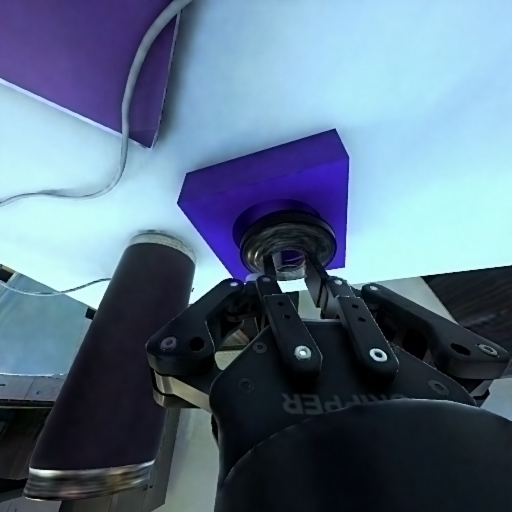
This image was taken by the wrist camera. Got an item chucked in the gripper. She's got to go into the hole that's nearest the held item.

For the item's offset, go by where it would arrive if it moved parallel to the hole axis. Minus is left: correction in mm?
-7 mm
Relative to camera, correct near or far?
Far
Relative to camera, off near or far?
Near
